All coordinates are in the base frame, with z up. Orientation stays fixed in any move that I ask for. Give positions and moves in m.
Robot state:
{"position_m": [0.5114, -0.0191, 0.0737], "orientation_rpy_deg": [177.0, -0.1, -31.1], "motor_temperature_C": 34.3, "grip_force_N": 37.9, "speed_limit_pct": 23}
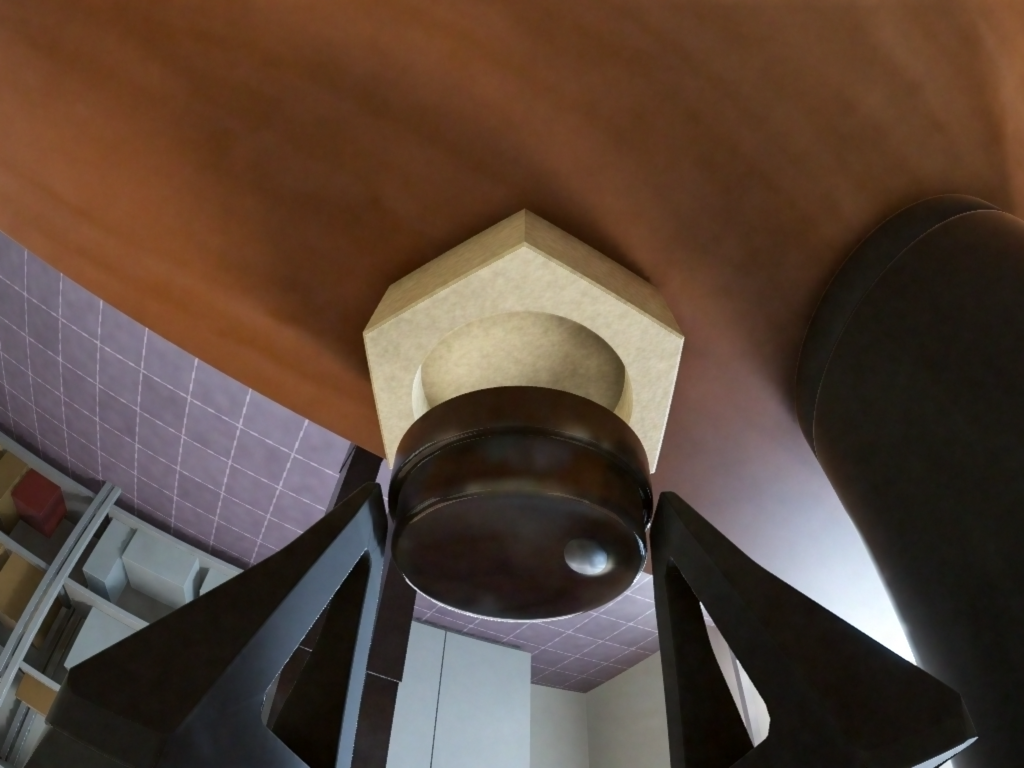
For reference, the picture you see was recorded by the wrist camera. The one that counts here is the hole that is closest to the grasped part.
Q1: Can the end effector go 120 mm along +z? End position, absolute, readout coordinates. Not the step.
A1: [0.5114, -0.0191, 0.1937]
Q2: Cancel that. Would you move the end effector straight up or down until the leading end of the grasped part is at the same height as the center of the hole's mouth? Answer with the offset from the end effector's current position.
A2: [0.0000, 0.0000, -0.0299]
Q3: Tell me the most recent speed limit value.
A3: 23%
